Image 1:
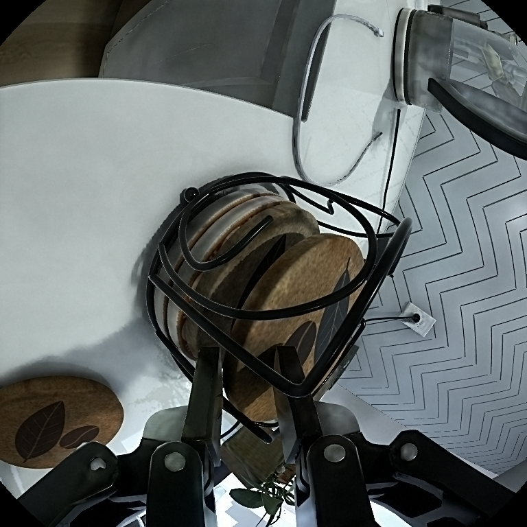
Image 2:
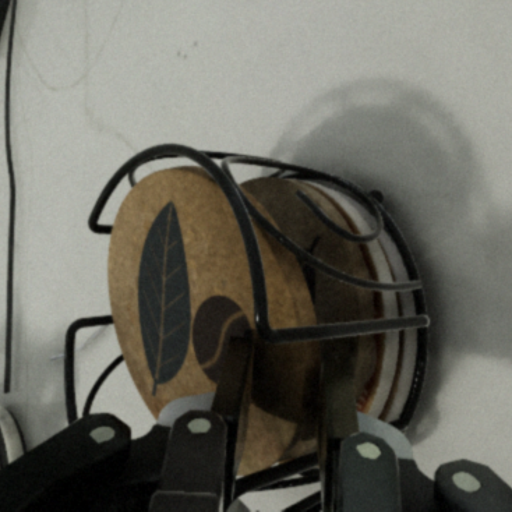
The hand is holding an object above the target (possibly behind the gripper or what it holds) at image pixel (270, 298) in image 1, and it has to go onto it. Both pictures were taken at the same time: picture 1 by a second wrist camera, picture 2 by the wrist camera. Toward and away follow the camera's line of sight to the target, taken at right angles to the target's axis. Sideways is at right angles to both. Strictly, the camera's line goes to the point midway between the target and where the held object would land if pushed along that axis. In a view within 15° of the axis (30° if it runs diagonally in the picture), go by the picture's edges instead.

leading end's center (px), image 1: [305, 332]
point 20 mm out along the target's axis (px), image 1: [300, 319]
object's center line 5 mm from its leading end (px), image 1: [313, 336]
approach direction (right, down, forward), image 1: [-0.75, -0.47, 0.48]
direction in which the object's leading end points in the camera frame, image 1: [-0.68, -0.27, 0.68]
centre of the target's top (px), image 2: [254, 308]
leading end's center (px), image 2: [205, 309]
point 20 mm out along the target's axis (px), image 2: [211, 310]
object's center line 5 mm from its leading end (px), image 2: [194, 314]
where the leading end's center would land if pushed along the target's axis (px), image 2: [262, 306]
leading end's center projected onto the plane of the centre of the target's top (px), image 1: [265, 304]

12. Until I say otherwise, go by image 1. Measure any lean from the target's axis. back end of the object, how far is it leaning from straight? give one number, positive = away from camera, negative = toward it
-15.7°

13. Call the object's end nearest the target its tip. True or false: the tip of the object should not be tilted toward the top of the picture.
False

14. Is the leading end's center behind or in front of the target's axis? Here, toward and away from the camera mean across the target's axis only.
in front

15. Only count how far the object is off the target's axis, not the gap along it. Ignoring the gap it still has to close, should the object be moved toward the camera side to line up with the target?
No
